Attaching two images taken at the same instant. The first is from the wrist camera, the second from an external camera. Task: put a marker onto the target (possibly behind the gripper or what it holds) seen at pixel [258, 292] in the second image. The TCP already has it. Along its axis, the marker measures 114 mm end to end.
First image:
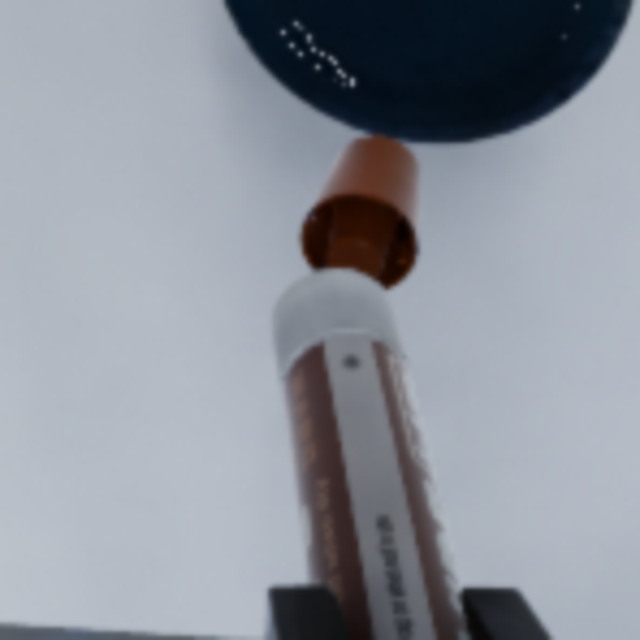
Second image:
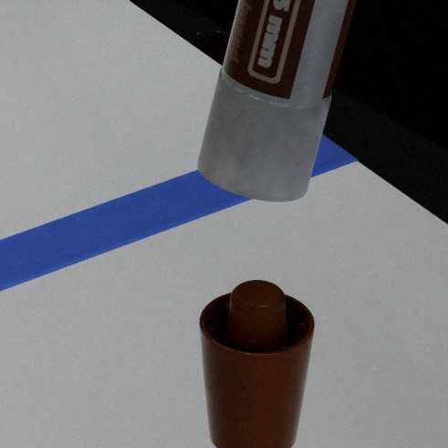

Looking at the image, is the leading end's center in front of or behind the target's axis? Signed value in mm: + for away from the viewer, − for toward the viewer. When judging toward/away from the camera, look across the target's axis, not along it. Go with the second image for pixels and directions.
3

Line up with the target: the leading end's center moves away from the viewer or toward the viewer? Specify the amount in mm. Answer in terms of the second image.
3 mm toward

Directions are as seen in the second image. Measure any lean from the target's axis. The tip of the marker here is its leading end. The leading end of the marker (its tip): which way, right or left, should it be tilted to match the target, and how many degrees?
Right, 12°

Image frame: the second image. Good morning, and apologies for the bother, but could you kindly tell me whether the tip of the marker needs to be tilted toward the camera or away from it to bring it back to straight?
Away
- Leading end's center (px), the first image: (333, 321)
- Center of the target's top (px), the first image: (353, 263)
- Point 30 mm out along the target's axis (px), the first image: (321, 380)
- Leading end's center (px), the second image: (251, 178)
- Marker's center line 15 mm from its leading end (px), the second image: (274, 90)
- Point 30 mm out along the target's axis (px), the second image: (263, 132)
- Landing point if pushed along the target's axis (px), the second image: (248, 283)
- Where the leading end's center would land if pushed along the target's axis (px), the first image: (354, 247)
